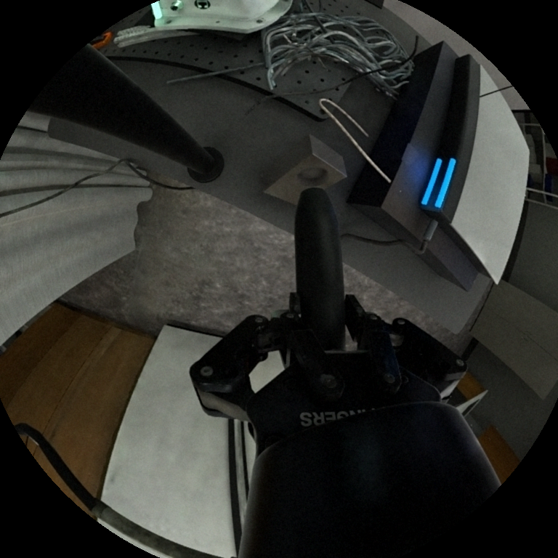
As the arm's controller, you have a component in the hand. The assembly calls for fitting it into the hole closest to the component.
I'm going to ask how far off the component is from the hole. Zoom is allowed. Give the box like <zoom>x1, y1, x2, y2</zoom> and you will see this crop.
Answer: <zoom>220, 120, 450, 350</zoom>
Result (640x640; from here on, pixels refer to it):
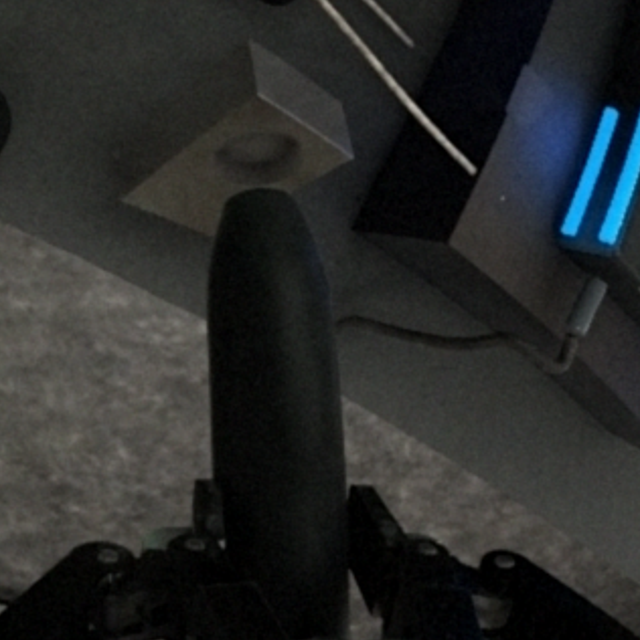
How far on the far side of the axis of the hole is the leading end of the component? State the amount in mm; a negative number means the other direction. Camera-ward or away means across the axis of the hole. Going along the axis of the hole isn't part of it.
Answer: -8
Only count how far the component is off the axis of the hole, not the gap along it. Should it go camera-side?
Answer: No.
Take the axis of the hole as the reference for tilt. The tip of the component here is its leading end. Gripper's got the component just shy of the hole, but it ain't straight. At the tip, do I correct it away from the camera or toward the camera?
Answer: Away
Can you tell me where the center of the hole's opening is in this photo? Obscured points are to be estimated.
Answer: (257, 158)
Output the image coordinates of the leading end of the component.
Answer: (259, 204)
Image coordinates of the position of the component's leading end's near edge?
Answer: (257, 184)
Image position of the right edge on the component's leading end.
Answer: (298, 201)
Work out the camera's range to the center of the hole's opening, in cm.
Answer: 21.7 cm
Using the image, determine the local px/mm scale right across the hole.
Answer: 2.8
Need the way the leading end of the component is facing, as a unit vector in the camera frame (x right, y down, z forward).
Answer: [-0.03, -0.99, 0.12]
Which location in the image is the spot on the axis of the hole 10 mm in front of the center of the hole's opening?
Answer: (260, 180)
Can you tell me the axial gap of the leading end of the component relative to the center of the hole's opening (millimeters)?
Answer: 25 mm
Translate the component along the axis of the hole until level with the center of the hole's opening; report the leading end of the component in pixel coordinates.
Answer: (253, 146)
